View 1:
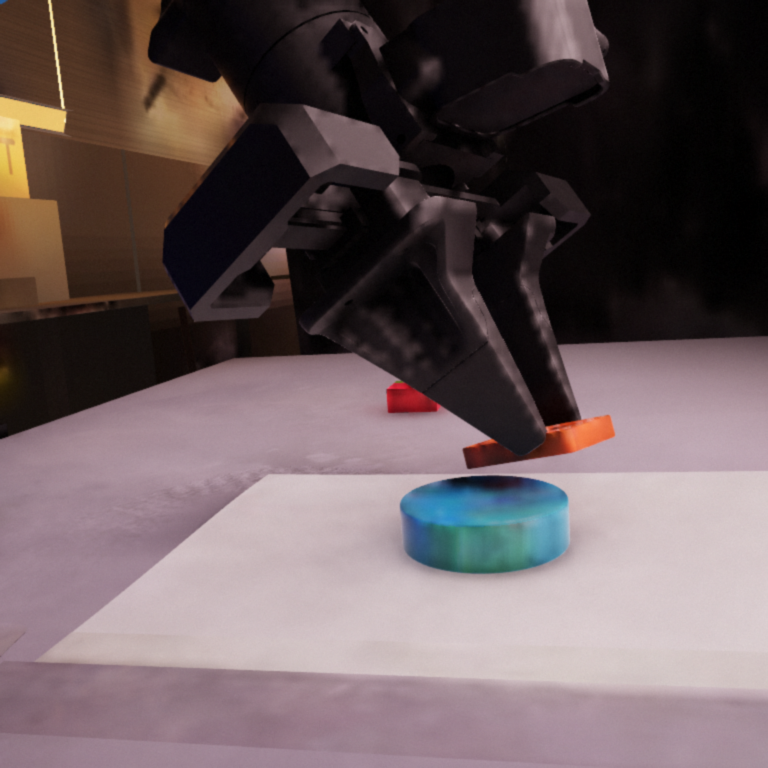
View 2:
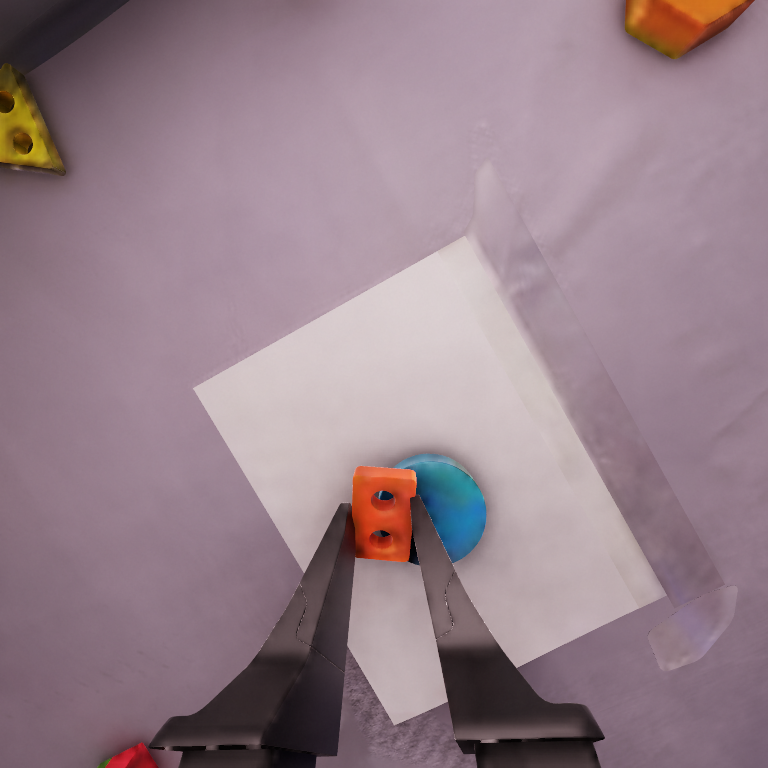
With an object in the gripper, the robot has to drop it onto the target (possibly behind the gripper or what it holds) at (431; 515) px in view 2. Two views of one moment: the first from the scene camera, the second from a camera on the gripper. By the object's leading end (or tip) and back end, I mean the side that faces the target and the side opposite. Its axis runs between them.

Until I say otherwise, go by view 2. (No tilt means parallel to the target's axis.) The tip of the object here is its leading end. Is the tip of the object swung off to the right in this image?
Yes.

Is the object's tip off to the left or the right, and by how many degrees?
The right, 3°

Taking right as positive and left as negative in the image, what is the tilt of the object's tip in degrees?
3°

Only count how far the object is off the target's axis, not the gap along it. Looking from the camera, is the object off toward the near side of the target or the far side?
Near side

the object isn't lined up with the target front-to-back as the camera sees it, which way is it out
forward, toward the camera

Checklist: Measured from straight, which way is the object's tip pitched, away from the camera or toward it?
The tip is pitched 15° toward the camera.

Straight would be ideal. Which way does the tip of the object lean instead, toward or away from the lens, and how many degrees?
Toward the lens, 15°

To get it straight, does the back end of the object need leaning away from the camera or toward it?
Toward the camera

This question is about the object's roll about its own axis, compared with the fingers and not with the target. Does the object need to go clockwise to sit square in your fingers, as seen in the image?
No

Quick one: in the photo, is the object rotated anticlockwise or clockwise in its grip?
It's rotated clockwise in its grip.

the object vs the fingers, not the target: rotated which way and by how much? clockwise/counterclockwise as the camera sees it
clockwise, 13°

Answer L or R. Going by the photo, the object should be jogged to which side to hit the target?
R

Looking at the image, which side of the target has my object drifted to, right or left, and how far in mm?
Left, 21.9 mm
